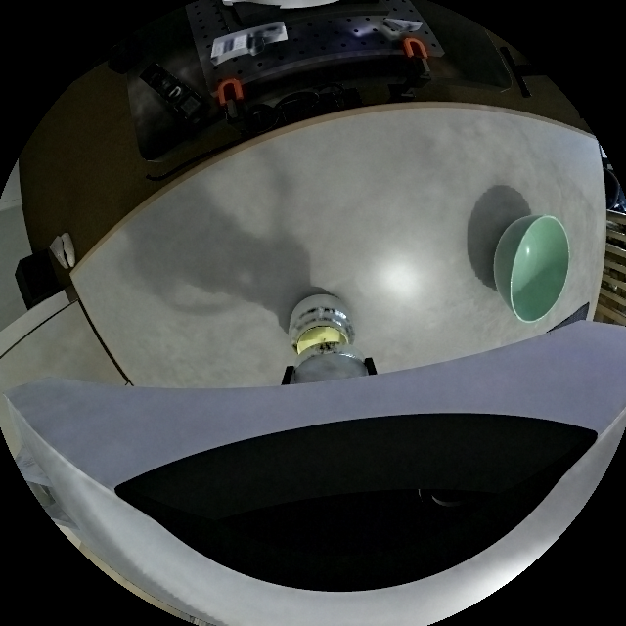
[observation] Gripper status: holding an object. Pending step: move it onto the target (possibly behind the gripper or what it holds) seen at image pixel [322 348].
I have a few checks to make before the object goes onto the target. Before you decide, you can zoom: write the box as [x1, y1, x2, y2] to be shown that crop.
[270, 260, 420, 410]
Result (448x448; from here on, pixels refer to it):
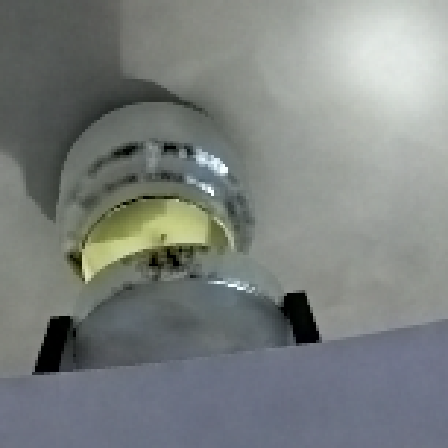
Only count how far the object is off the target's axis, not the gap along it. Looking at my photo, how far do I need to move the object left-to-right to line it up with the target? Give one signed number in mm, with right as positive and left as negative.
-6.5 mm
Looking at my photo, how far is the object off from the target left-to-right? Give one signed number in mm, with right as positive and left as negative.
+6.5 mm
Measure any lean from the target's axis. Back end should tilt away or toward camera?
toward
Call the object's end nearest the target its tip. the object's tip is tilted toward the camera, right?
yes
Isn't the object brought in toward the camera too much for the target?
Yes
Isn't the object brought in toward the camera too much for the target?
Yes
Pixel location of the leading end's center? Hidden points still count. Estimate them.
[180, 318]
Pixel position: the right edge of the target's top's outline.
[236, 259]
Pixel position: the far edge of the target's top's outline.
[162, 325]
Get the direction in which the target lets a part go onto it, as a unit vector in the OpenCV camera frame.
[0.01, -0.44, 0.90]
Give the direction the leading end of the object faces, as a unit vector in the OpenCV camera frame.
[0.01, -0.61, 0.79]
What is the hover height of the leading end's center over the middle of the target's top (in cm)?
4.77 cm
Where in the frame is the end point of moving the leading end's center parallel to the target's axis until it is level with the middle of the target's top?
[173, 232]
